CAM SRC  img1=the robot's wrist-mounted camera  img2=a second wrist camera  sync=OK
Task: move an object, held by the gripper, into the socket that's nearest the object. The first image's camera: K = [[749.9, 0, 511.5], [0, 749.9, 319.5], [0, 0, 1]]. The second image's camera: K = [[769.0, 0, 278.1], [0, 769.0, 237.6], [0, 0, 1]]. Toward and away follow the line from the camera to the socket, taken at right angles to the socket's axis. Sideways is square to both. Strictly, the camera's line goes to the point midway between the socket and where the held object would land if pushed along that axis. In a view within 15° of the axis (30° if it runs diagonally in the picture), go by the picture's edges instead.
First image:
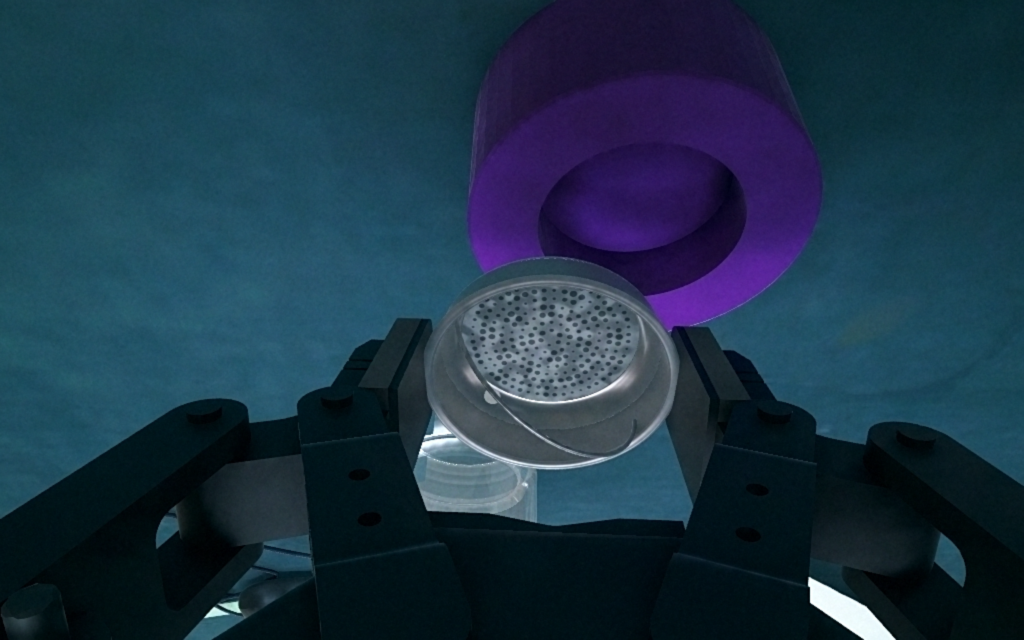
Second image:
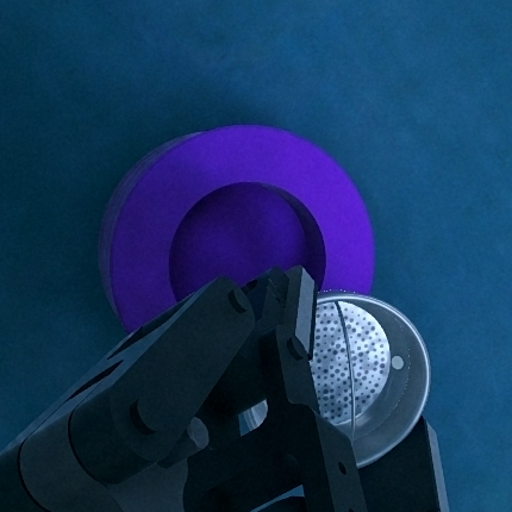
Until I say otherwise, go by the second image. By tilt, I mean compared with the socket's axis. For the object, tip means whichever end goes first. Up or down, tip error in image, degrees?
Up 11.8°
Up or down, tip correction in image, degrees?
Down 11.8°
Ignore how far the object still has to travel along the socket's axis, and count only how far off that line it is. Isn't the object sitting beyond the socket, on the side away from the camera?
Yes
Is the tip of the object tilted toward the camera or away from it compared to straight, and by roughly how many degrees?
Away from the camera, 2.5°
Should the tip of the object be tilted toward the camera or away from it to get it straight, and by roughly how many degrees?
Toward the camera, 2.5°
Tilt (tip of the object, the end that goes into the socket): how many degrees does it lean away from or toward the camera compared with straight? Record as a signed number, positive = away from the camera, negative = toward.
2.5°
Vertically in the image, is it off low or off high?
Low
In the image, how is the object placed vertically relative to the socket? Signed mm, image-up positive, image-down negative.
-15.5 mm
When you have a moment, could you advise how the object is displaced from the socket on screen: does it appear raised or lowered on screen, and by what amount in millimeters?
Lowered, 15.5 mm
